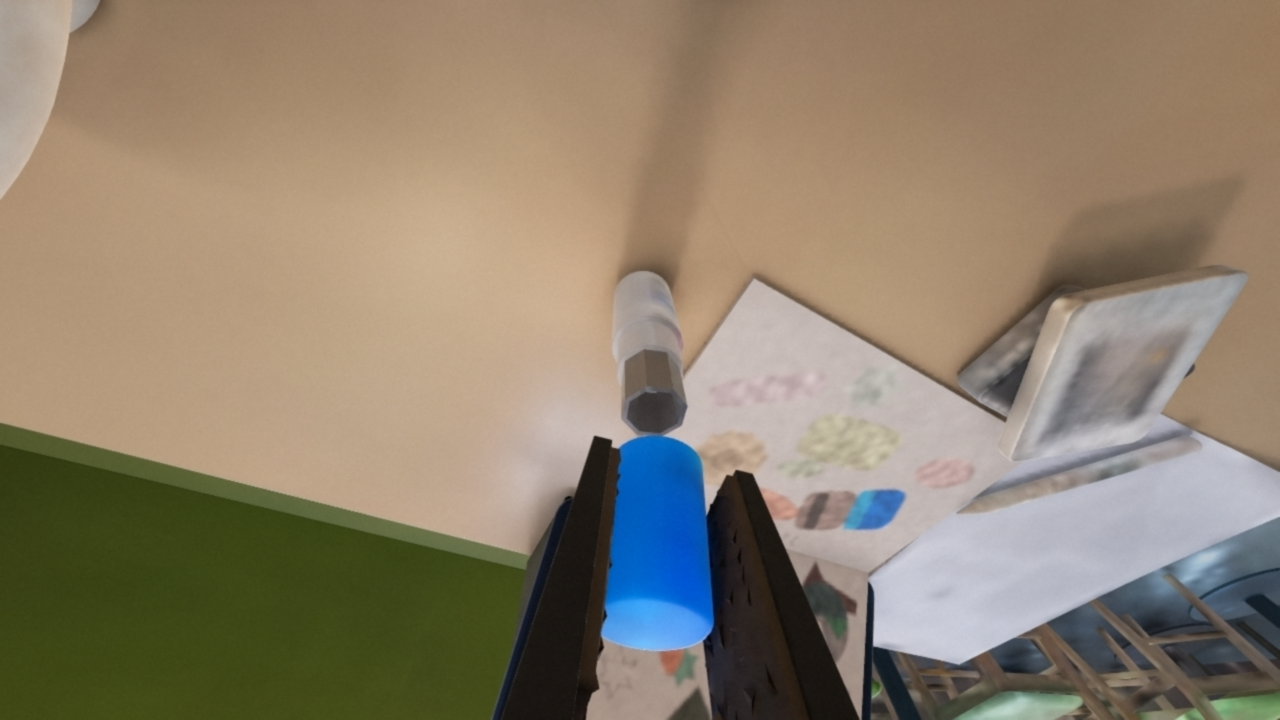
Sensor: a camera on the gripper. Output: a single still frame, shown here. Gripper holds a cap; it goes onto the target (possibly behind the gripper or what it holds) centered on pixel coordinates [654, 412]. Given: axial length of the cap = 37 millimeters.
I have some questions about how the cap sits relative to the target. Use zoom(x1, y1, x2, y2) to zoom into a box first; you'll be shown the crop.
zoom(430, 280, 850, 700)
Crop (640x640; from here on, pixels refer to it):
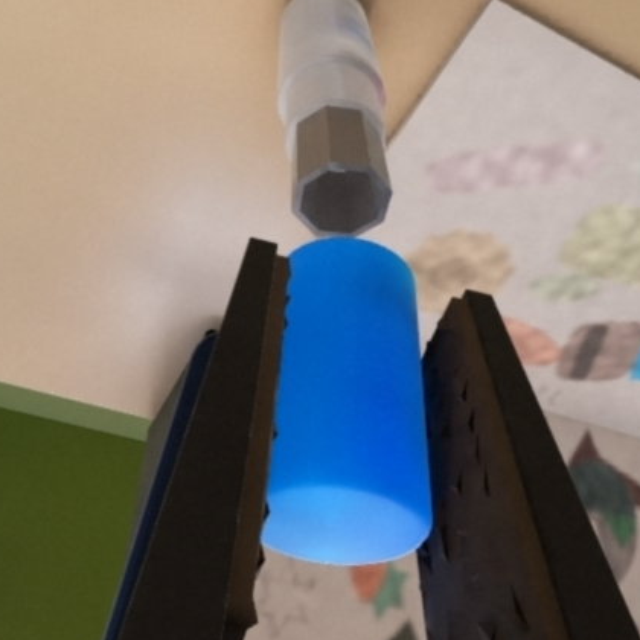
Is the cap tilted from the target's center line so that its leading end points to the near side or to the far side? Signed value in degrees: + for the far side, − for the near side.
-2
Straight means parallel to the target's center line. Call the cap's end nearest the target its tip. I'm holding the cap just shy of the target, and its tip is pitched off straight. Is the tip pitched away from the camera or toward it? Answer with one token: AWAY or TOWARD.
TOWARD
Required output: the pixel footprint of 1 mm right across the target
5.4
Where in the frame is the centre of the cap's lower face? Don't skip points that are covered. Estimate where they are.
(345, 285)
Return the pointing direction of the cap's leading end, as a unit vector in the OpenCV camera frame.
[0.07, -0.57, 0.82]
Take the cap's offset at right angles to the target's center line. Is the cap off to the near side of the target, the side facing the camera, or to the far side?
far
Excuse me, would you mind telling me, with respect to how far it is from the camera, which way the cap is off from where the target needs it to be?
Too far from the camera
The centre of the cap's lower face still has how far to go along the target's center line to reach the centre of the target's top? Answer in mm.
13.3 mm
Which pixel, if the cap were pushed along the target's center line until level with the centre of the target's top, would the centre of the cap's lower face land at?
(340, 231)
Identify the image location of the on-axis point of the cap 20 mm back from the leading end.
(339, 395)
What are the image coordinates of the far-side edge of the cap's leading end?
(349, 329)
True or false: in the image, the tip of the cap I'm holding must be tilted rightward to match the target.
False
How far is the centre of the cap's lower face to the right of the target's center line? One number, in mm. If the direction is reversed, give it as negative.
-0.8
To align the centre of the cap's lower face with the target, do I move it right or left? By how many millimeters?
0.8 mm right
